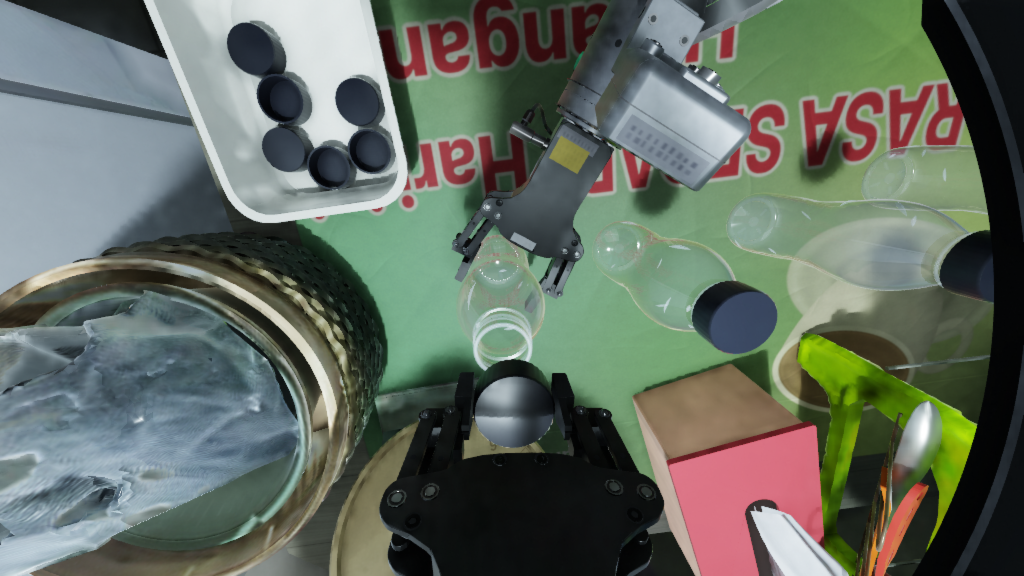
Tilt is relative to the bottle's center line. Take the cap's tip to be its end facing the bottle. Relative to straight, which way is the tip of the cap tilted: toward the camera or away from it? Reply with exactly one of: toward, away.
away

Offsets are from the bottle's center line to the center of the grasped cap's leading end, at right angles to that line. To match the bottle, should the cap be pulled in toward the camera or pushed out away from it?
Pulled in

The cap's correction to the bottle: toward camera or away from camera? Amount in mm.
Toward camera, 17.1 mm.

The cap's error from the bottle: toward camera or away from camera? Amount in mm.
Away from camera, 17.1 mm.

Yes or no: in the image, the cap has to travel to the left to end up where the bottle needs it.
Yes
